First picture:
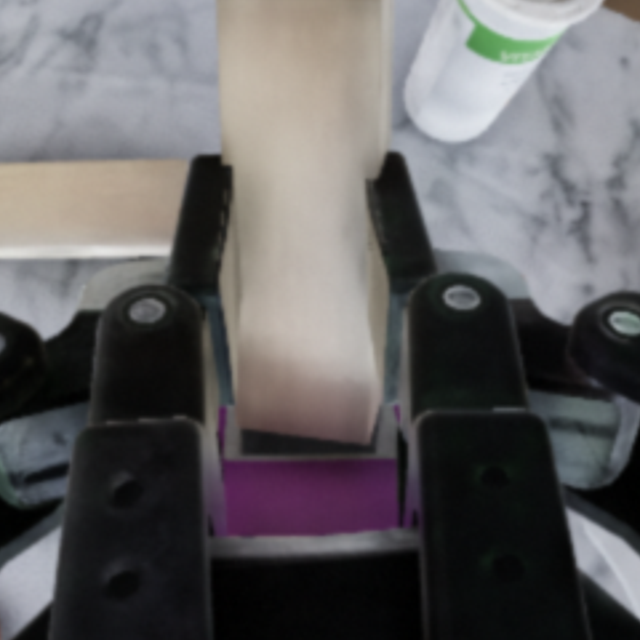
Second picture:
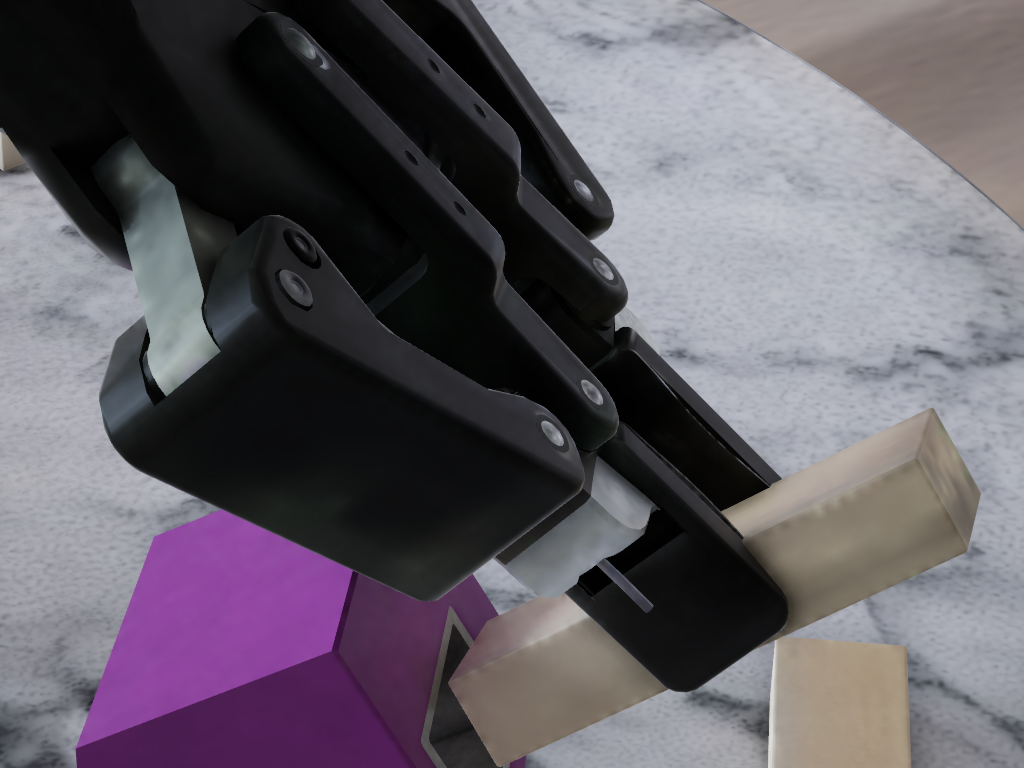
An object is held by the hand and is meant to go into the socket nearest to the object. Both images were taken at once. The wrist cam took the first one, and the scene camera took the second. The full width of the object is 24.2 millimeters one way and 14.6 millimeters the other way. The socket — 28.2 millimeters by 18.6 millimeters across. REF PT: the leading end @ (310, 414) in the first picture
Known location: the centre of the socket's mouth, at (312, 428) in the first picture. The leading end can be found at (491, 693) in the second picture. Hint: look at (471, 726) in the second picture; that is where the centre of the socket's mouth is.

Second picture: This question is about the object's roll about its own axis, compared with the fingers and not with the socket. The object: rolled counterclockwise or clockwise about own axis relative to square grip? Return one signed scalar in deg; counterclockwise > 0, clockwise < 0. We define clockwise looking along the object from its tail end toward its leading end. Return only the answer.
-15
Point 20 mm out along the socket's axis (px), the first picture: (315, 333)
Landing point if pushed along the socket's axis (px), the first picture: (309, 438)
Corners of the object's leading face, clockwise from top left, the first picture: (257, 385), (381, 400), (368, 446), (235, 428)
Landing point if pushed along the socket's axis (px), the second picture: (460, 704)
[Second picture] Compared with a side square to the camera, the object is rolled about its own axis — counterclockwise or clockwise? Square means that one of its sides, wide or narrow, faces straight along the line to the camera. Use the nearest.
Counterclockwise
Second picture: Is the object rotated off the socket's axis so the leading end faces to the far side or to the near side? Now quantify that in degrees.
Far side, 1°
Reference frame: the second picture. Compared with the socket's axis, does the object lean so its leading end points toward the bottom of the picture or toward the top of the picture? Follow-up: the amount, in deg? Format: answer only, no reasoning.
Down, 5°
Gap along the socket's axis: 5.2 mm
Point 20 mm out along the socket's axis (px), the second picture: (592, 682)
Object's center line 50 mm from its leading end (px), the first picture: (308, 149)
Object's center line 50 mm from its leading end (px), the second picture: (791, 552)
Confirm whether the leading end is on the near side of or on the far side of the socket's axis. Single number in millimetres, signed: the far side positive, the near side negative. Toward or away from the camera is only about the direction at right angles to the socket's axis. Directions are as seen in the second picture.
-1.3
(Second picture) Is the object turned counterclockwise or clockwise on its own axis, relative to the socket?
Clockwise
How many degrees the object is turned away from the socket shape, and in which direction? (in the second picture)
16° clockwise
